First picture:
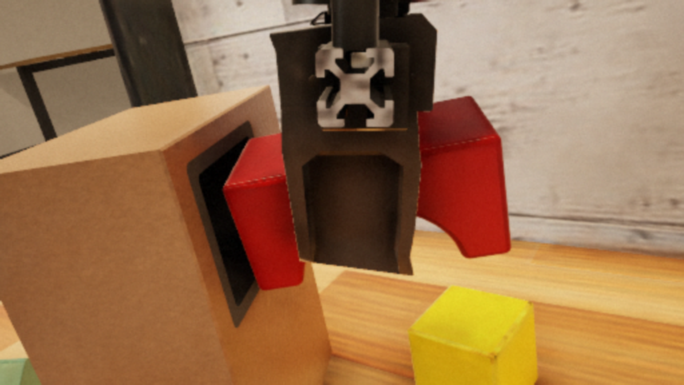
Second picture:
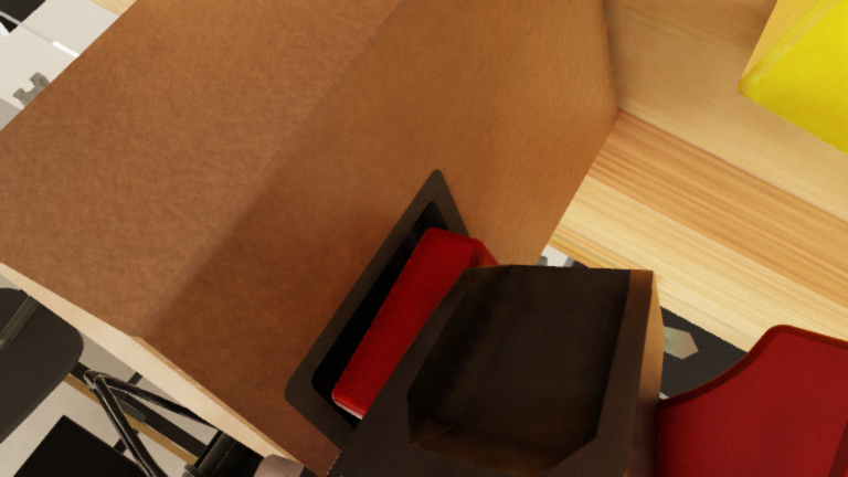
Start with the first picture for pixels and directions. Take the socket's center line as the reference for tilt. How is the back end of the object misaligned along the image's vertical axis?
Tilted up
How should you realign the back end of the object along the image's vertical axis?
Tilt it down
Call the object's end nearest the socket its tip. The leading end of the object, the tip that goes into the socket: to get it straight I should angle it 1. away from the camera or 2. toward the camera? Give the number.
1
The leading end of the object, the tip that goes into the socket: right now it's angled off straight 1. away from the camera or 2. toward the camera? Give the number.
2
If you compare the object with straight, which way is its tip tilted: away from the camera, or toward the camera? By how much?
Toward the camera, 4 degrees
